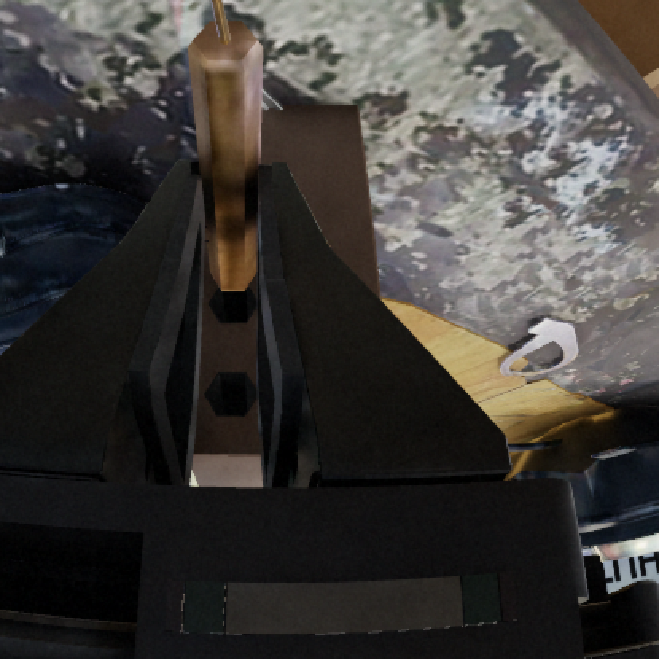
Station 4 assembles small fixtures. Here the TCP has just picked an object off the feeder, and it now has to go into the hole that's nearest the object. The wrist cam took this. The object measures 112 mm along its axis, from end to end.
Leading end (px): (233, 275)
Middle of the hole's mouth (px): (233, 303)
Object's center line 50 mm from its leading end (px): (227, 152)
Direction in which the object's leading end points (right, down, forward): [0.04, 0.45, 0.89]
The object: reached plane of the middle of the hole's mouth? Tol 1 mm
No
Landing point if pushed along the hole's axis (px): (234, 294)
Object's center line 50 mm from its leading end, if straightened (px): (222, 135)
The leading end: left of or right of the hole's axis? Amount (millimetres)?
Right, 0.5 mm
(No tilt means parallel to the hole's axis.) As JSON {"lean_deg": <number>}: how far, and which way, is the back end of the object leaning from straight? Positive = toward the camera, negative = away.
{"lean_deg": 4.6}
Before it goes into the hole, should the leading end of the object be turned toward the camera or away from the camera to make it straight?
toward
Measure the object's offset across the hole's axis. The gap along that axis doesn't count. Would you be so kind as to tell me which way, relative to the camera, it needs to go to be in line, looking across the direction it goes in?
Toward the camera
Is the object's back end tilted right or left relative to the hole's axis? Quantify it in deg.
Right, 0.8 degrees
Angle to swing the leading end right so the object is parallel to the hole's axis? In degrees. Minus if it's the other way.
0.8
